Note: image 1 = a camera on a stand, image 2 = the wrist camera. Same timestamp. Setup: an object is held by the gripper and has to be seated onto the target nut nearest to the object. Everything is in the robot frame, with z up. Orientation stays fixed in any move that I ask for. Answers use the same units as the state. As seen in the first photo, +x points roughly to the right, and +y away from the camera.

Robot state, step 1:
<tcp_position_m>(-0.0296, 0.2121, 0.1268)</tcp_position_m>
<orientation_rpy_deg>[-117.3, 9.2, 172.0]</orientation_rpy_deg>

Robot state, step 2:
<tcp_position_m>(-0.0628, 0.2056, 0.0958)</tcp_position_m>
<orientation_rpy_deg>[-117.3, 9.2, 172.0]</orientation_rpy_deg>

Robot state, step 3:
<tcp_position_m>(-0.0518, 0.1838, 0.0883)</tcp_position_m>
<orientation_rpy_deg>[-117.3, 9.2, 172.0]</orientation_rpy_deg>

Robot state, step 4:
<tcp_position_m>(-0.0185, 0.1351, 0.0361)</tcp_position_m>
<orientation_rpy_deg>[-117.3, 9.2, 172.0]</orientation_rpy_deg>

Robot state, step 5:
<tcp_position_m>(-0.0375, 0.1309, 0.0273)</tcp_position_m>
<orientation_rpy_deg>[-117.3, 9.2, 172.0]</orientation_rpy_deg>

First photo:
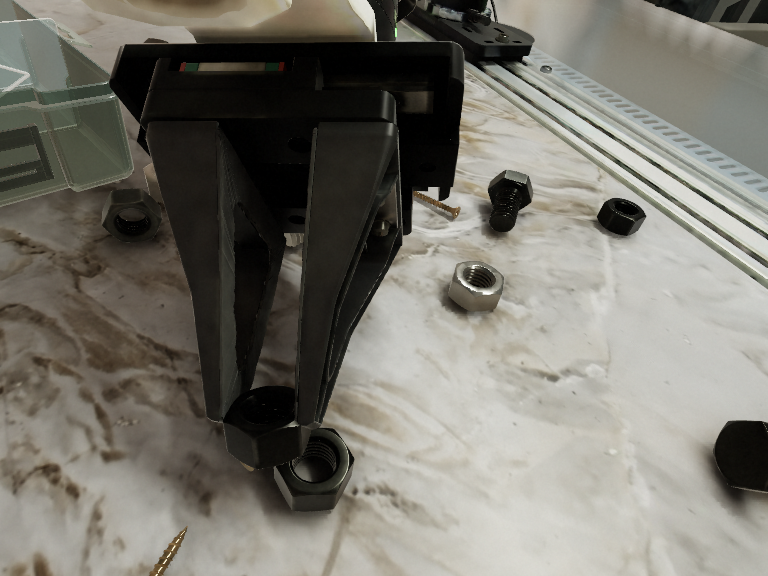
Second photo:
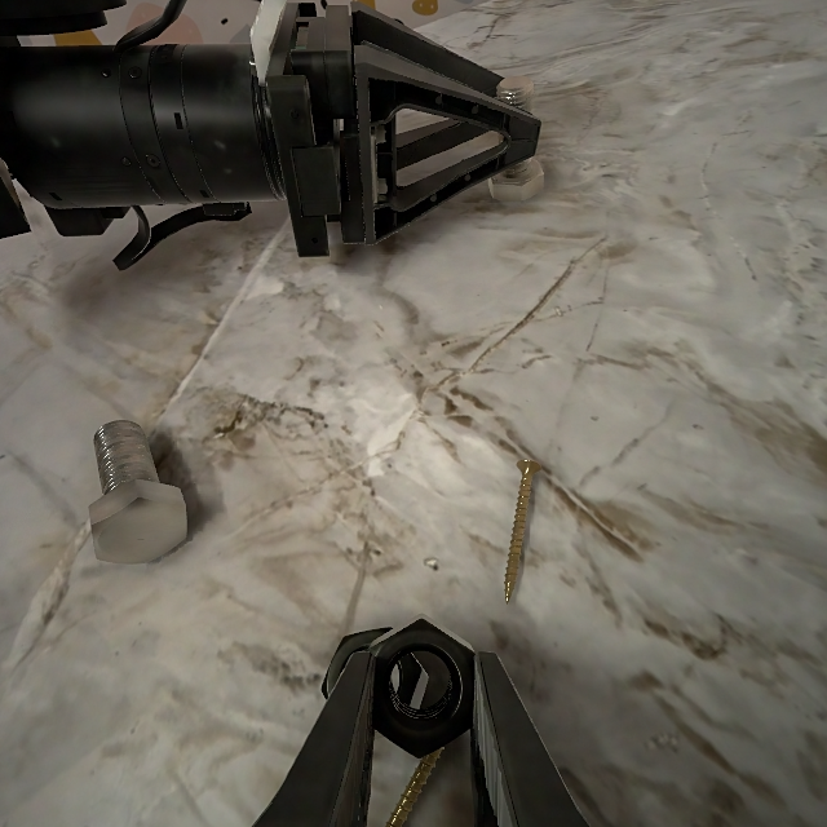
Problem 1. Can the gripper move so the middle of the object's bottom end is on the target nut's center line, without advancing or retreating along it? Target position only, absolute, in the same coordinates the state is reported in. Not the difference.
(-0.0251, 0.1292, 0.0273)

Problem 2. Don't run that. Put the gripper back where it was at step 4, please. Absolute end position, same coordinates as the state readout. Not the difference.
(-0.0185, 0.1351, 0.0361)

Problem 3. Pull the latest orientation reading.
[-117.3, 9.2, 172.0]
